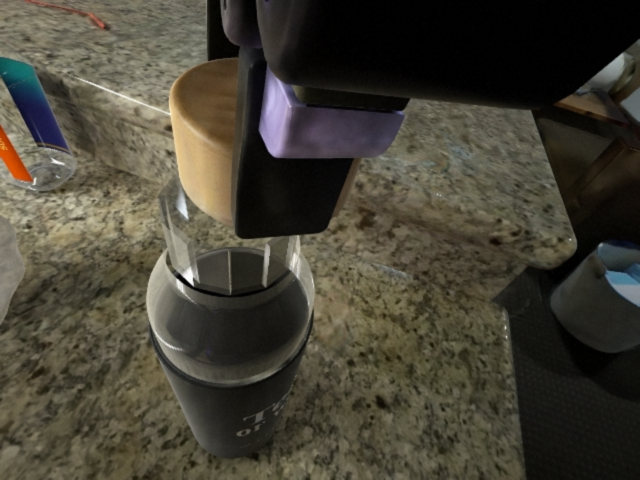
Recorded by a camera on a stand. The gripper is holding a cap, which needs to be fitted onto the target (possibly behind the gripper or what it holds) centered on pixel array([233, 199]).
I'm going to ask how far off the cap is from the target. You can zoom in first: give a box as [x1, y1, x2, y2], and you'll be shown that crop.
[120, 0, 450, 330]
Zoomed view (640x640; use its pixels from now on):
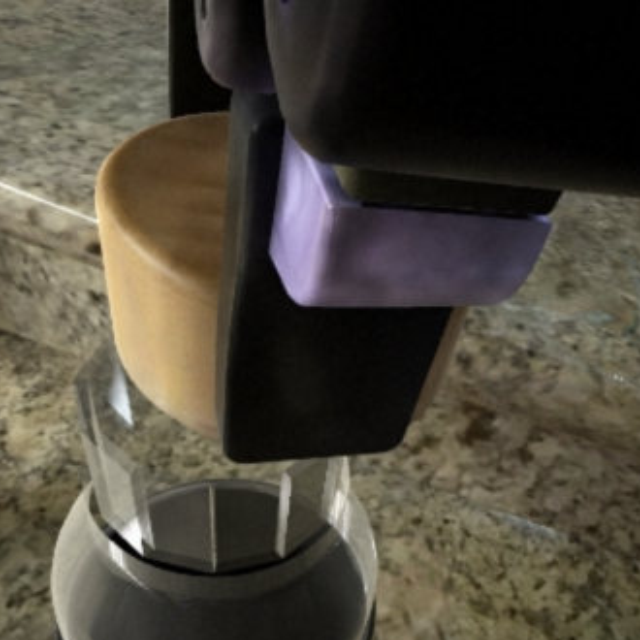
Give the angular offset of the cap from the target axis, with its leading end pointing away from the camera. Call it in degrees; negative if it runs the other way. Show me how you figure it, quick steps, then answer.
Leading end at (288, 336)
10 mm back along its center line: (295, 280)
If it were straight, that would be at (293, 279)
The difference has a component of 0.8 px closer to the camera
At about 3.93 px/mm, that's 0.8 / 3.93 = 0.2 mm
Its top leans asin(0.2 / 10) = 1° that way, so its leading end points farther from the camera
So: 1
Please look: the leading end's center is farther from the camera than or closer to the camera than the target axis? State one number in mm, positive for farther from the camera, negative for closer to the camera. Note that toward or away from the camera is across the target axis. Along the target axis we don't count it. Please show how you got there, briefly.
Leading end at (288, 336), target at (221, 386)
Gap along the axis ≈ 9.3 mm
Pushed straight on, it lands at (285, 382)
Its miss has a component of 8.6 px farther from the camera
Scale that way ≈ 4.12 px/mm
Offset = 8.6 / 4.12 = 2.1 mm
So: 2.1
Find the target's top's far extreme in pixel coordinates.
(227, 307)
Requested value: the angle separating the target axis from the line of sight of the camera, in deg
48°
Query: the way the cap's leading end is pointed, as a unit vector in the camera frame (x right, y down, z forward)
[-0.20, 0.64, 0.74]
